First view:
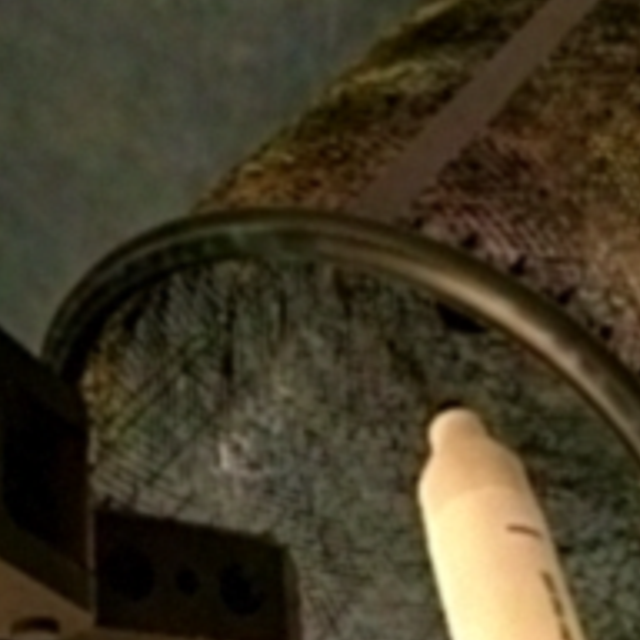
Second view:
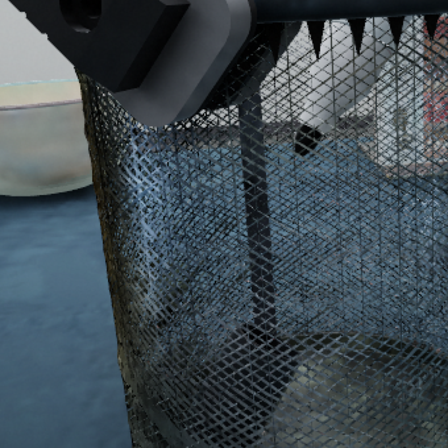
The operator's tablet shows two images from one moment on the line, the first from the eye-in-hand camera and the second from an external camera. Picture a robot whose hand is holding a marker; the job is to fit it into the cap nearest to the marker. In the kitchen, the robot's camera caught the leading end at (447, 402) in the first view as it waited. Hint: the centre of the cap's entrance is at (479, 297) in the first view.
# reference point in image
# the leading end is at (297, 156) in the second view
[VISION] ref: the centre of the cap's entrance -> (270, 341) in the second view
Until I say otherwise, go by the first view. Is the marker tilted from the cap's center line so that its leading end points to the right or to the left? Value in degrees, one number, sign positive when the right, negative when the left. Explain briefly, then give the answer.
Leading end at (447, 402)
30 mm back along its center line: (492, 552)
If it were straight, that would be at (489, 557)
The difference has a component of 4.8 px to the right
At about 8.69 px/mm, that's 4.8 / 8.69 = 0.6 mm
Its back end leans asin(0.6 / 30) = 1° that way, so its leading end points to the left
Answer: -1
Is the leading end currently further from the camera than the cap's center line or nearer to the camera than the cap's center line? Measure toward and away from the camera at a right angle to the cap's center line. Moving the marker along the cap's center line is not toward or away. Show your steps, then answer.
The first view: leading end at (447, 402), cap at (479, 297)
The second view: leading end at (297, 156), cap at (270, 341)
Let g be the gap along the axis, d the offset away from the first view's camera, and s the offset to the right in the first view
s ≈ -8.2 mm
In the first view it looks 11.6 mm out along the axis: 0.57 g + 0.82 d + 0.02 s = 11.6
In the second view it looks 33.6 mm out along the axis: 0.97 g - 0.18 d + 0.16 s = 33.6
Solving: g = 34.2 mm, d = -9.5 mm
Answer: nearer
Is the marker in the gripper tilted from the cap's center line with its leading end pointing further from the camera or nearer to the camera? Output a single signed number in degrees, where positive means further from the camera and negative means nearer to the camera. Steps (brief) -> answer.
If it were straight, the marker would be seen about 38° from end-on
It's seen about 37° from end-on
Its back end leans 38 - 37 = 1° nearer to the camera, so its leading end points further from the camera
Answer: 1
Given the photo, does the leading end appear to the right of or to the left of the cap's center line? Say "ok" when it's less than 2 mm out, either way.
left
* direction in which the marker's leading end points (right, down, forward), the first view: [-0.19, -0.54, 0.82]
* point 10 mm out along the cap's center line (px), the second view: (294, 296)
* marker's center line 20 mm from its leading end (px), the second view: (346, 66)
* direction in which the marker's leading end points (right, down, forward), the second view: [-0.48, 0.88, -0.02]
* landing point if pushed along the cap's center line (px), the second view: (215, 309)
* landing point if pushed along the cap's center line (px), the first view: (410, 261)
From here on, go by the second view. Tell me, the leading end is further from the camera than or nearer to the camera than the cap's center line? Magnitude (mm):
2.4 mm further
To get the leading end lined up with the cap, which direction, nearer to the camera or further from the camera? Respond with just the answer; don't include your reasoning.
nearer
